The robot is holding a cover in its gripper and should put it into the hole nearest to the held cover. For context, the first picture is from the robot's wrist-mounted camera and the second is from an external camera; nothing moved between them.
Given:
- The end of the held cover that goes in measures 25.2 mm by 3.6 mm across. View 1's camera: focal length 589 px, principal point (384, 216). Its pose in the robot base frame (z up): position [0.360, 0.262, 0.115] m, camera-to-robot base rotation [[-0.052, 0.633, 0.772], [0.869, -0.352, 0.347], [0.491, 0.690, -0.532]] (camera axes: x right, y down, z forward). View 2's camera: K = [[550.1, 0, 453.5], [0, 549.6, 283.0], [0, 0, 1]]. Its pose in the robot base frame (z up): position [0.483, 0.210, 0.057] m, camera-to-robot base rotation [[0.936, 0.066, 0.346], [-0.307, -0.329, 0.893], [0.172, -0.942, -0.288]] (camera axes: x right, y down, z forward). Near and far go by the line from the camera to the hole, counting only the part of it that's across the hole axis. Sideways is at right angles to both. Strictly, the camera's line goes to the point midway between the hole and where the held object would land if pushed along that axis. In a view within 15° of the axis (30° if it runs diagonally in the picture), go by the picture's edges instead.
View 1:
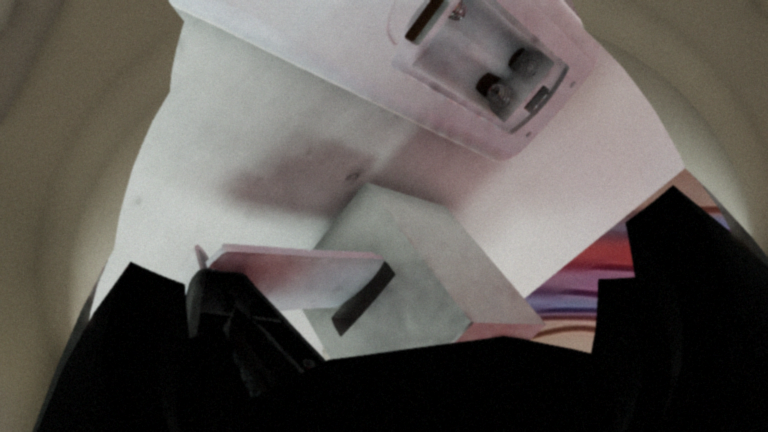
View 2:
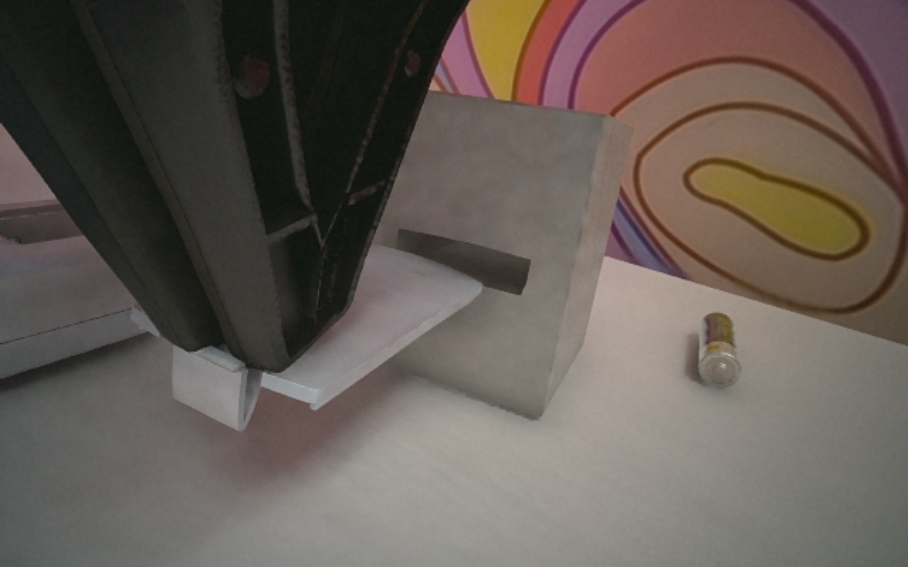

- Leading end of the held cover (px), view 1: (364, 281)
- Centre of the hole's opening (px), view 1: (361, 298)
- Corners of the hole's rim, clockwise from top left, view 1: (383, 257), (396, 275), (341, 338), (329, 319)
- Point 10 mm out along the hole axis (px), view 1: (340, 296)
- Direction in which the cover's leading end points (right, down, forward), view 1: [0.63, 0.09, 0.77]
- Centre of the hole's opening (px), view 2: (459, 260)
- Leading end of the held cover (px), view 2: (431, 266)
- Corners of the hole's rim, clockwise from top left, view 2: (398, 226), (531, 257), (523, 296), (394, 262)
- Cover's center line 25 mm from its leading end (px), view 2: (375, 289)
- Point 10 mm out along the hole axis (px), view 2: (439, 269)
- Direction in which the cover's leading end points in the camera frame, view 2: [0.33, -0.18, 0.93]
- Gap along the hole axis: 0.2 cm
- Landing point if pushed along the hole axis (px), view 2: (434, 264)
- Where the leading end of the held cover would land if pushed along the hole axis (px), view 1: (368, 281)
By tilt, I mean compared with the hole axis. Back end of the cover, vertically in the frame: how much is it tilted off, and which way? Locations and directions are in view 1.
4°, down
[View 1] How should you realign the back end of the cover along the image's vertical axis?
Tilt it up
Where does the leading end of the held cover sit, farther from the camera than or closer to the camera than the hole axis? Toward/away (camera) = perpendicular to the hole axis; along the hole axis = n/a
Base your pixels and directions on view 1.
Closer
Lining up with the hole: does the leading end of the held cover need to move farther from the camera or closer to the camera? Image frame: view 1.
Farther
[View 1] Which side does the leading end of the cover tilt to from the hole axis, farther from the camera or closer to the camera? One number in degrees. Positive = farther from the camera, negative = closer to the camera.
-1
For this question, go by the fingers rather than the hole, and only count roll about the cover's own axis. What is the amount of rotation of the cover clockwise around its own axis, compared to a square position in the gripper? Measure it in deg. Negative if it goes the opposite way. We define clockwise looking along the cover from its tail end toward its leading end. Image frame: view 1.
5
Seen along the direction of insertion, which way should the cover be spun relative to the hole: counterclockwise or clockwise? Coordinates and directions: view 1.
It should be spun counterclockwise.
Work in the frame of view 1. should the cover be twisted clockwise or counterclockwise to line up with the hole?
counterclockwise
